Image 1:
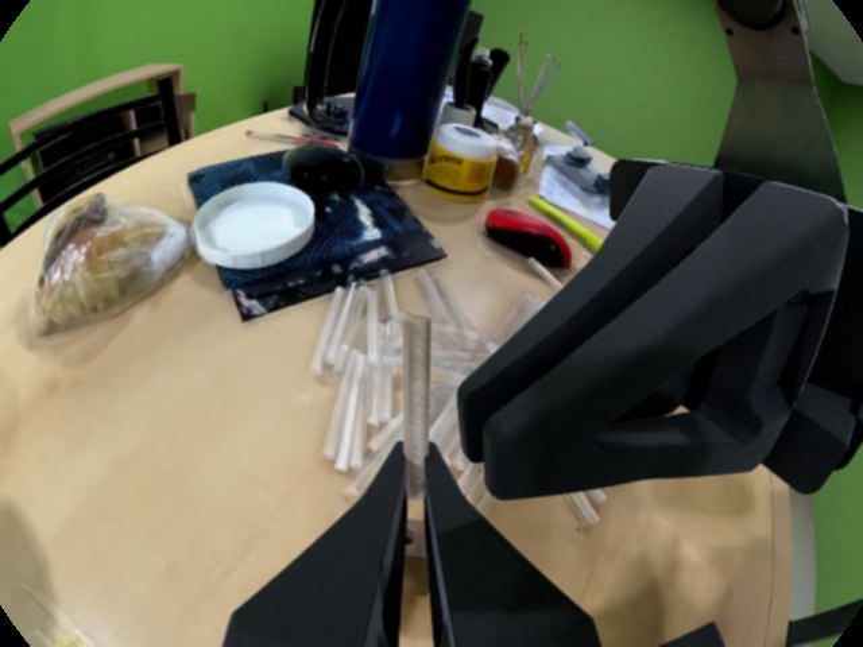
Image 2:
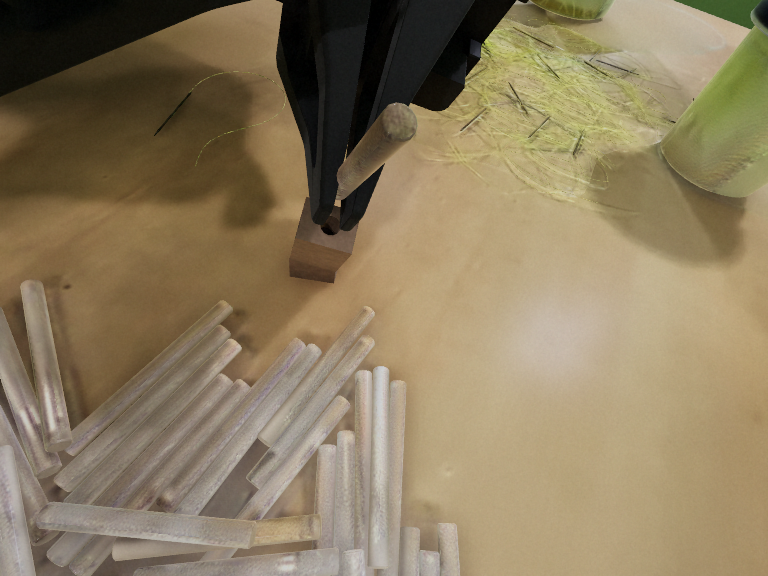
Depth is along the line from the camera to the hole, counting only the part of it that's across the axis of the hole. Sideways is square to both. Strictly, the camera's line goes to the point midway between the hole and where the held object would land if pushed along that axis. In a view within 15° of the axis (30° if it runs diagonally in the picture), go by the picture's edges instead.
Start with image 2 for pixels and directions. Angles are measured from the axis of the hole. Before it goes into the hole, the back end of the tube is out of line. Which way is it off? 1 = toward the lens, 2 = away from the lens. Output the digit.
1
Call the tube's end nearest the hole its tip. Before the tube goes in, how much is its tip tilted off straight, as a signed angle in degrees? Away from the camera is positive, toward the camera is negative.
+8.1°
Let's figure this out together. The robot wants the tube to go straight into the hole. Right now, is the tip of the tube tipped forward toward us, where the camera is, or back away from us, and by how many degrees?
Back away from us, 8.1 degrees.
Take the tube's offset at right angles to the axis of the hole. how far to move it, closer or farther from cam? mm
closer, 1 mm
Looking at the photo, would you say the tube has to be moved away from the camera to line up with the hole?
No
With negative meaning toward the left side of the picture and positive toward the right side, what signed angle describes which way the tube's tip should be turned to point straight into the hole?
+5.5°
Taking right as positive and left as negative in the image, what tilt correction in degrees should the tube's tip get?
5.5°
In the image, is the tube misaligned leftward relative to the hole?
Yes
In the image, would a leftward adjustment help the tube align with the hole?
No
